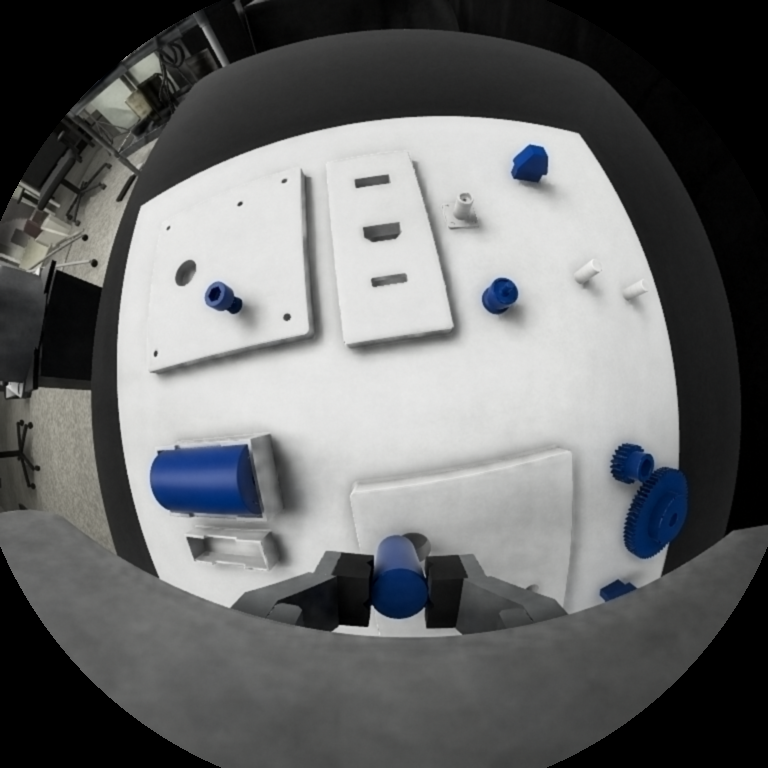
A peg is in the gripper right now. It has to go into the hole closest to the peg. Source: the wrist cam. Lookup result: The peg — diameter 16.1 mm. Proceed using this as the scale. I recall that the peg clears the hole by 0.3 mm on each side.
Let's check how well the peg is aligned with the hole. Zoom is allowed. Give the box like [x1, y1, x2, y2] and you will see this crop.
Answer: [310, 490, 500, 680]
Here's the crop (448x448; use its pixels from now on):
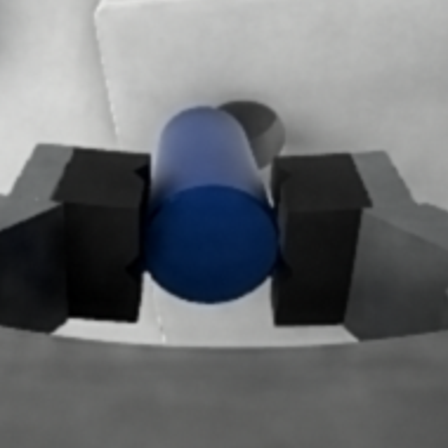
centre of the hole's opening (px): (241, 138)
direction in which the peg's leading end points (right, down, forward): [0.02, 0.32, 0.95]
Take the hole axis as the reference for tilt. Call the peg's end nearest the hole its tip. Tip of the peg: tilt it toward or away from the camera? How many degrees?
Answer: Toward, 16°
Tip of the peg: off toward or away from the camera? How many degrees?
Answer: Away, 16°
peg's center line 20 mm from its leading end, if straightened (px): (201, 207)
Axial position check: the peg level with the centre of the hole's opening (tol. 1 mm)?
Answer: no
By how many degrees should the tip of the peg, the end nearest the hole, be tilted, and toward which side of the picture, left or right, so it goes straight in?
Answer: 2° to the right
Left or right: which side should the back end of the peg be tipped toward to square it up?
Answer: Left
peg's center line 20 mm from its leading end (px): (205, 178)
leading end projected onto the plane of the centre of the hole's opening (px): (203, 132)
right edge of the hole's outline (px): (285, 136)
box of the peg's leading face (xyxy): [158, 106, 247, 187]
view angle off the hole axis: 30°
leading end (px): (202, 147)
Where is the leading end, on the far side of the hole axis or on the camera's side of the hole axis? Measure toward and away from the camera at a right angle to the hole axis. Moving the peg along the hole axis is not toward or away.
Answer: camera's side
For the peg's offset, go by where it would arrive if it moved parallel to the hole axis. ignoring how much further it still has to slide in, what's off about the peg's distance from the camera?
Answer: it's too close
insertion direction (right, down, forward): [0.05, 0.06, 1.00]
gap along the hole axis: 6 mm
